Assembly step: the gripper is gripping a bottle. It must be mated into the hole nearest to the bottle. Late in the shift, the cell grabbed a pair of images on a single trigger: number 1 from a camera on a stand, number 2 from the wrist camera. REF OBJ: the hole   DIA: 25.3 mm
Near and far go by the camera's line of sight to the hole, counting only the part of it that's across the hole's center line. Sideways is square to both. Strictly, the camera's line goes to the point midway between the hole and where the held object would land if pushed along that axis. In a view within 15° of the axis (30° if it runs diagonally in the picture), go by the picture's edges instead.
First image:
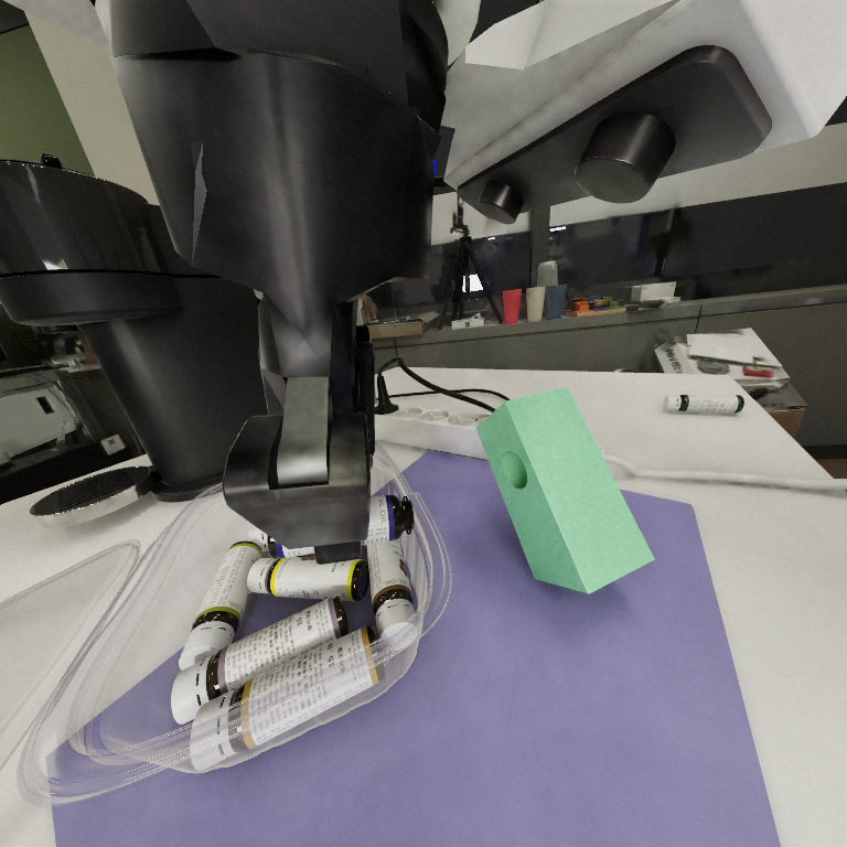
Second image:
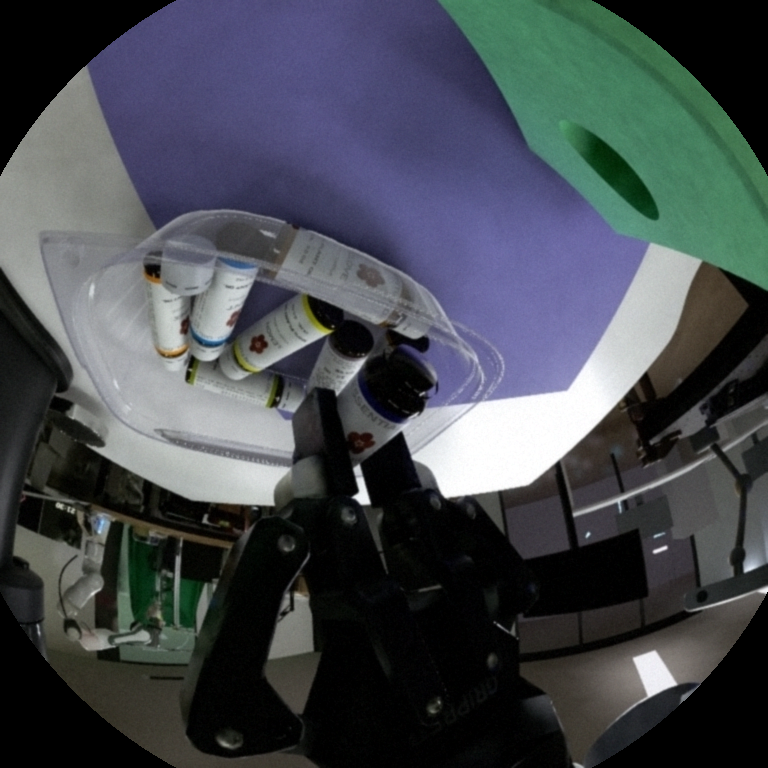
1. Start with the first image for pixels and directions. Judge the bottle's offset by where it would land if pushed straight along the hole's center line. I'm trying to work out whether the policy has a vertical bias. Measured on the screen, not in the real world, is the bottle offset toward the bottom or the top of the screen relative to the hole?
Bottom

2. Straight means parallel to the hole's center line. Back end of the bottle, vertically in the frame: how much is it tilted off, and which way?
10°, up

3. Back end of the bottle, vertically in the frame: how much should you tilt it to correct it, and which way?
10°, down
